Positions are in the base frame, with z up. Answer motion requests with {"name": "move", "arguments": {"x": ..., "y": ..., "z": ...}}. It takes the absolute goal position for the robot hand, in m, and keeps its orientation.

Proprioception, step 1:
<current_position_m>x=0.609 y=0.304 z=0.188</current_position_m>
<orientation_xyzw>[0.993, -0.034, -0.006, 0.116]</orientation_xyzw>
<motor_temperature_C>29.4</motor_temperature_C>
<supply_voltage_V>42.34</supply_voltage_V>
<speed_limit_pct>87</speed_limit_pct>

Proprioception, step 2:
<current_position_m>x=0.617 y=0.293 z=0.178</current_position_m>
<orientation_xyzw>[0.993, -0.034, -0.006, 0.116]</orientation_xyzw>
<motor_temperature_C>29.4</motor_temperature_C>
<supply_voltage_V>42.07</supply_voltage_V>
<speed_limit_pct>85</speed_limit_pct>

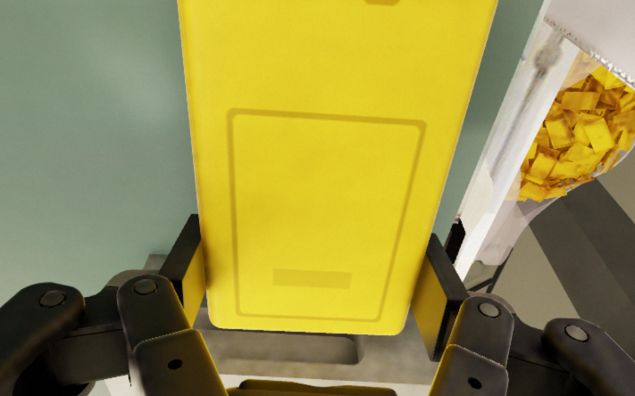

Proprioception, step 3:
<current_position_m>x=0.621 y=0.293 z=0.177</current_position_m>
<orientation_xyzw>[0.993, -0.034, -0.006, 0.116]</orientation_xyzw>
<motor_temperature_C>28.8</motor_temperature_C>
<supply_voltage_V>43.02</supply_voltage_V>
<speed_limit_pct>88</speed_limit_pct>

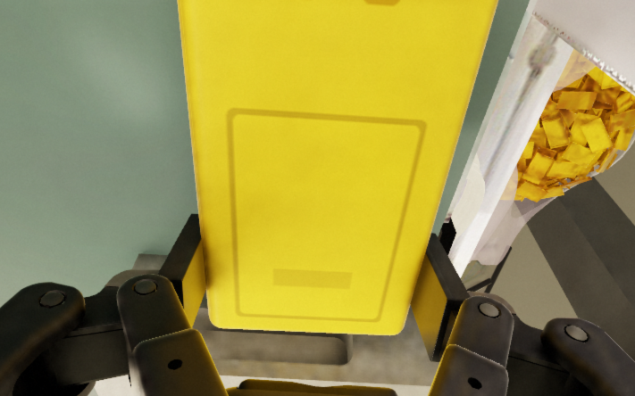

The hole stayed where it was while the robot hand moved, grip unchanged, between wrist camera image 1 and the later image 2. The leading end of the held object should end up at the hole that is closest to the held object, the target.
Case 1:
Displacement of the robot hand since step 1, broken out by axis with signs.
x=0.012 y=-0.011 z=-0.011
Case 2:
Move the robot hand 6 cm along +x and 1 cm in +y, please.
{"name": "move", "arguments": {"x": 0.681, "y": 0.303, "z": 0.177}}
